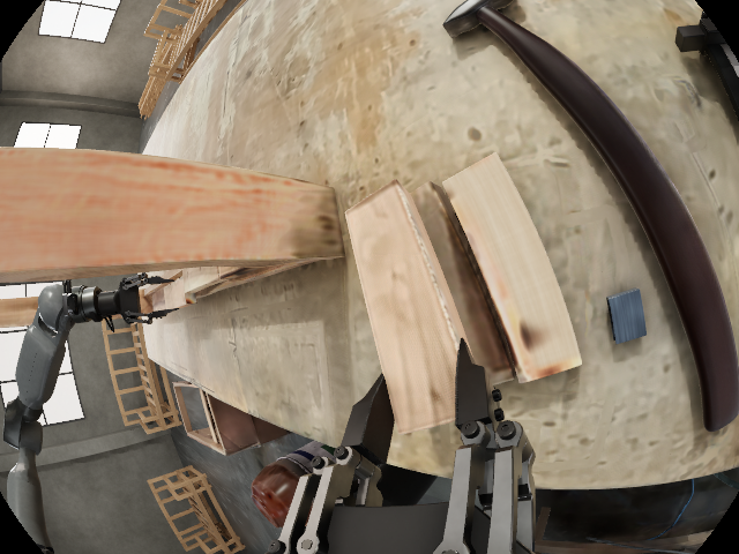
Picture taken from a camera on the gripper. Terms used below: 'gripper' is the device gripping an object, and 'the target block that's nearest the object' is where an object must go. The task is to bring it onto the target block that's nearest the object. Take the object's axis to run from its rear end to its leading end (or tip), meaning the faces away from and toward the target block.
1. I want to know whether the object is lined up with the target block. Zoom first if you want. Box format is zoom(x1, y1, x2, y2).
zoom(210, 120, 570, 480)
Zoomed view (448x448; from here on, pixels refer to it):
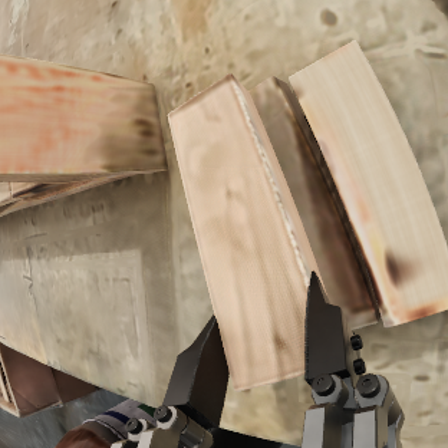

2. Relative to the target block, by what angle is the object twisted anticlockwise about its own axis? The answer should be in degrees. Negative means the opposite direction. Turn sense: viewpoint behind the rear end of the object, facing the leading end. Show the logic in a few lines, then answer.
Across its leading end, its midline runs from [217, 241] to [295, 203]
Matched to the target block, that would run from [217, 238] to [296, 206]
So it's rolled about 4° anticlockwise
=> 4

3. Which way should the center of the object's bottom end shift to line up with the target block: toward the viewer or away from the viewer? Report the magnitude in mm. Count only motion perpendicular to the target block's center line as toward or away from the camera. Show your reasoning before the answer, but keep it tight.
Leading end at [255, 223], target block at [291, 211]
Gap along the axis ≈ 34.7 mm
Pushed straight on, it lands at [281, 216]
Its miss has a component of 11.3 px away from the viewer
Scale that way ≈ 1.55 px/mm
Offset = 11.3 / 1.55 = 7.3 mm
=> Toward, 7.3 mm

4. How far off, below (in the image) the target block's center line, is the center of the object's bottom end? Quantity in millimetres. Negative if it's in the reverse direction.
1.3
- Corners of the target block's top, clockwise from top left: [209, 115], [273, 73], [379, 323], [301, 344]
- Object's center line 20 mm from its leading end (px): [236, 213]
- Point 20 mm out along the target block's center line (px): [278, 214]
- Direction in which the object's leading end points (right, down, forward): [0.56, 0.30, 0.77]
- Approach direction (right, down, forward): [0.58, -0.05, 0.81]
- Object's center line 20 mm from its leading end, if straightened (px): [235, 228]
